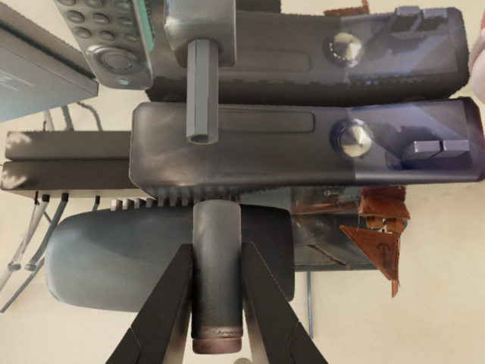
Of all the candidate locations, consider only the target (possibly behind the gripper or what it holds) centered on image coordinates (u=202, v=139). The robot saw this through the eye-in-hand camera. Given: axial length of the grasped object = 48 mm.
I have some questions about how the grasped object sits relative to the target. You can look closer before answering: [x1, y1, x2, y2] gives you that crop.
[30, 60, 330, 360]
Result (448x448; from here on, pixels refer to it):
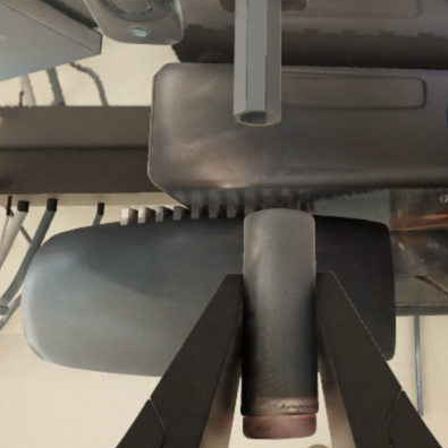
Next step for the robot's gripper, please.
Tilt the grasped object's tail end 13° away from the viewer, pivoting on its leading end. Shift the grasped object 5.6 mm to the left and 2.8 mm away from the viewer. Then push it straight on.
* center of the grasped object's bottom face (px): (279, 221)
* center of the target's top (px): (257, 118)
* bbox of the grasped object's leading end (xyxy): [244, 208, 314, 232]
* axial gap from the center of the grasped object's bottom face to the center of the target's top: 27.4 mm
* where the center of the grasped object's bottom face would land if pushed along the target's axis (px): (279, 115)
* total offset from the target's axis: 6.2 mm
